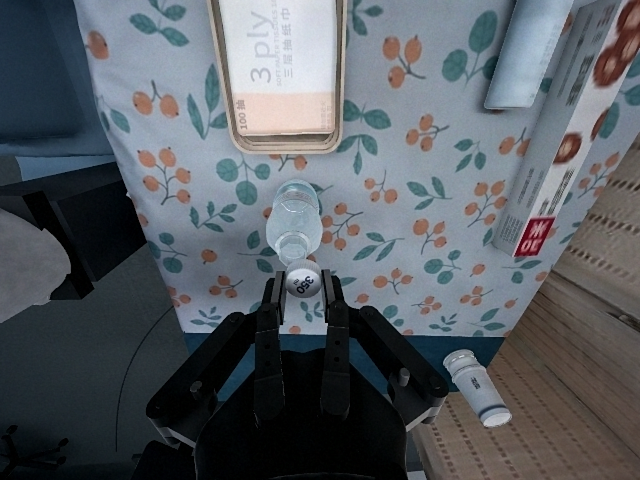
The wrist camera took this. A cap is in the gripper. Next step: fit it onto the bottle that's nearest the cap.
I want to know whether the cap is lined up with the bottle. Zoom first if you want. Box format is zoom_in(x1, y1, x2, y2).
zoom_in(240, 230, 340, 330)
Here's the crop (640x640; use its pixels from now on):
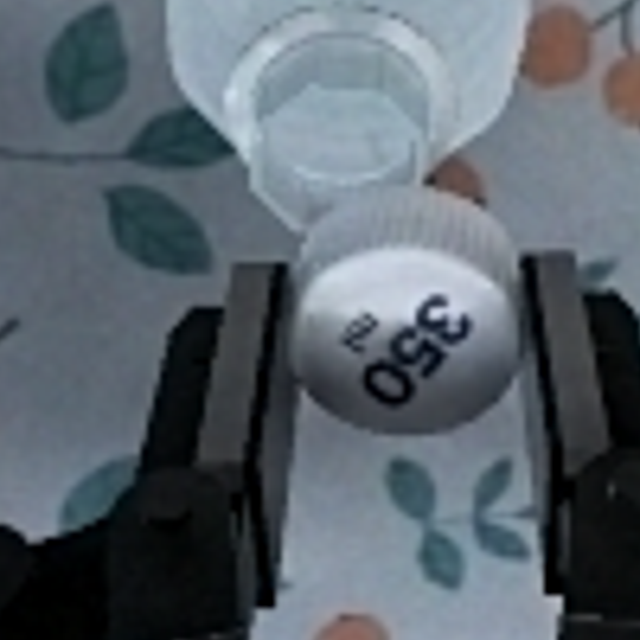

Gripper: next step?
Swing the cap's tail end 3° right, pivoting on its leading end. Move the cap 10 mm left and 13 mm towards the camera. Then slide it straight on.

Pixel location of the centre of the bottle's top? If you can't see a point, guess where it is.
[338, 164]

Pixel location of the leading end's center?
[410, 279]

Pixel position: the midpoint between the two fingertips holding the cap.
[406, 345]

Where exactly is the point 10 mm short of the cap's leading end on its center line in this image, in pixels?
[406, 327]

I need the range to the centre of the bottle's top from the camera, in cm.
19.2 cm

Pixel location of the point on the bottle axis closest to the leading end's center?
[336, 195]

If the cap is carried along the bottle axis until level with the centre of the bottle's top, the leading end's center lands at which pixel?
[409, 247]
